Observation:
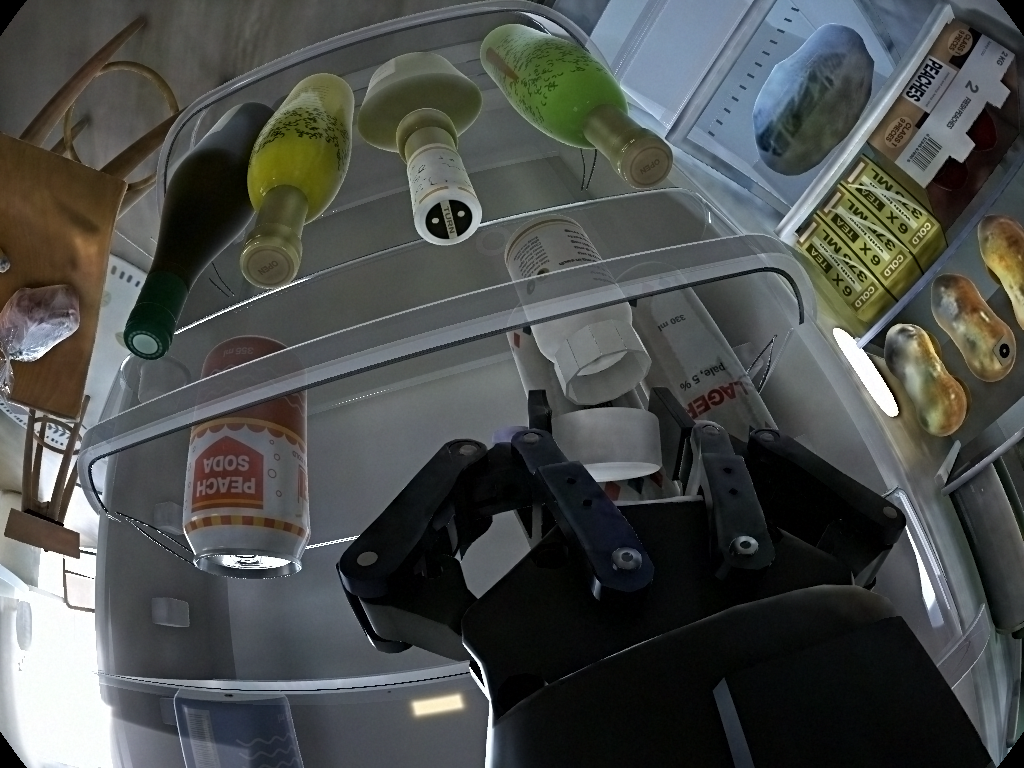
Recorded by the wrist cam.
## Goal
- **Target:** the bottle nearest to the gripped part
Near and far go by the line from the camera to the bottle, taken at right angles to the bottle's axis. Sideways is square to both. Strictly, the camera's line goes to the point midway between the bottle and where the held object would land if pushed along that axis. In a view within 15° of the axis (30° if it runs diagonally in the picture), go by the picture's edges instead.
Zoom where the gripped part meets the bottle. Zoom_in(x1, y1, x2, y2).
zoom_in(490, 290, 730, 530)
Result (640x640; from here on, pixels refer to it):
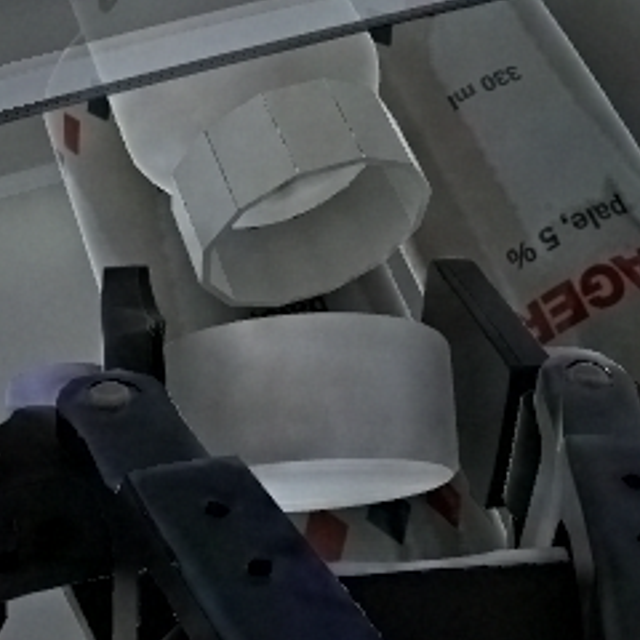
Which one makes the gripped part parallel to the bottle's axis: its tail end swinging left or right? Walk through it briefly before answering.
Leading end at (296, 361)
10 mm back along its center line: (300, 429)
If it were straight, that would be at (320, 422)
The difference has a component of 20.9 px left
At about 7.1 px/mm, that's 20.9 / 7.1 = 2.9 mm
Its tail end leans asin(2.9 / 10) = 17° that way, so its leading end points right
Final answer: right
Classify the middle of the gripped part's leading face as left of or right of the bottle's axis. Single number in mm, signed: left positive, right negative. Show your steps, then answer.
Leading end at (296, 361), bottle at (317, 239)
Gap along the axis ≈ 17.8 mm
Pushed straight on, it lands at (255, 260)
Its miss has a component of 65.5 px left
Scale that way ≈ 6.59 px/mm
Offset = 65.5 / 6.59 = 9.9 mm
Final answer: 9.9
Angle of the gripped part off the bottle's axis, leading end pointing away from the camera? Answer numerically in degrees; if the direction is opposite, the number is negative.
-5
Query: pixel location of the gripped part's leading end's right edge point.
(449, 343)
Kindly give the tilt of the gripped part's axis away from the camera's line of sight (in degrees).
74
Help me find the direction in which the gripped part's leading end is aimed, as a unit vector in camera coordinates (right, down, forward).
[0.00, -0.93, 0.37]
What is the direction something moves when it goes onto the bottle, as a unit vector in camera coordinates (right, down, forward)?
[-0.25, -0.81, 0.53]
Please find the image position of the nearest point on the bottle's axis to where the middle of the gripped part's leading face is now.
(361, 338)
